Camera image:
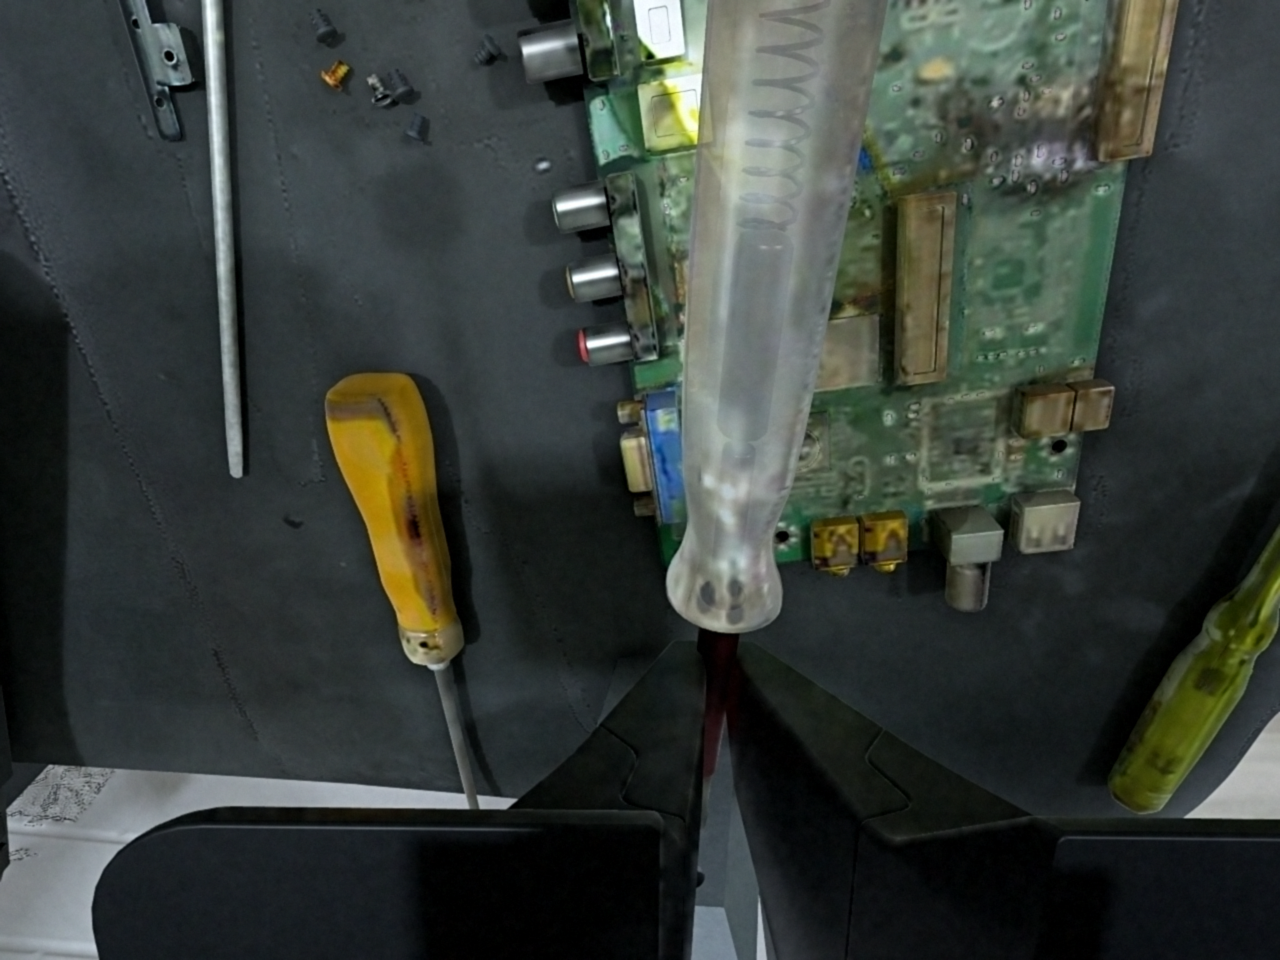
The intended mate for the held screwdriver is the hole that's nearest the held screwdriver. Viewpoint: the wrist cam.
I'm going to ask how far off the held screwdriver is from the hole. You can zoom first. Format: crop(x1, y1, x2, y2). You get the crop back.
crop(520, 670, 810, 960)
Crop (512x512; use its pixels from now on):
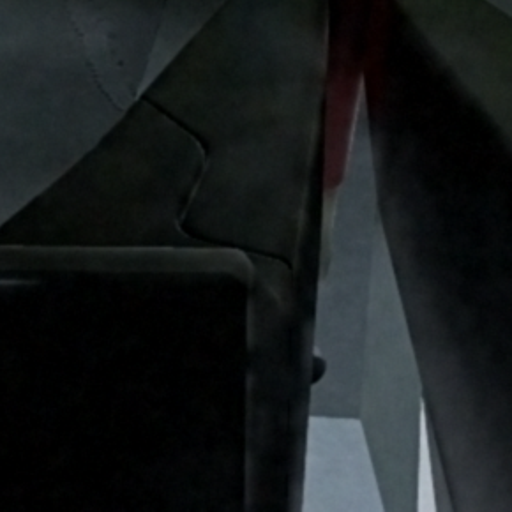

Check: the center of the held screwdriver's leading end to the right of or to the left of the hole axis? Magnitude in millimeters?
3.4 mm right

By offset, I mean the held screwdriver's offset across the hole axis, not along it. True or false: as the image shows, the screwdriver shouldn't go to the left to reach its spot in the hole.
False

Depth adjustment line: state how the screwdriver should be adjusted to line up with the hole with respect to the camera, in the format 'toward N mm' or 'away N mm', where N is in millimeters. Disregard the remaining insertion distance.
away 0.7 mm

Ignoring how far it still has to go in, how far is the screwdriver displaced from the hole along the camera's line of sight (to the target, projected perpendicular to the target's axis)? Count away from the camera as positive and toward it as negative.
-0.7 mm

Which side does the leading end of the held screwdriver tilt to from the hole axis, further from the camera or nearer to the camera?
Further

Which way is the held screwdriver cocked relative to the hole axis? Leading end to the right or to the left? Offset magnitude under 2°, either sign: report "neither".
Left

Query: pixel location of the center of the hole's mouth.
(300, 364)

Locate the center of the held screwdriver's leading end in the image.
(309, 284)

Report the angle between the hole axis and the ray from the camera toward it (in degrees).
34

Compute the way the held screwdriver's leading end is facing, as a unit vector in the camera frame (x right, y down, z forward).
[-0.01, 0.78, 0.62]

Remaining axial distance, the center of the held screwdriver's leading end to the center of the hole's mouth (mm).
13.6 mm

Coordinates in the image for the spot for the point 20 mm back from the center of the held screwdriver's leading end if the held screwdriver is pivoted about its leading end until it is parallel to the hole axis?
(275, 158)

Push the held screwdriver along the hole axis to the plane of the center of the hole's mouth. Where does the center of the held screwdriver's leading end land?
(329, 361)
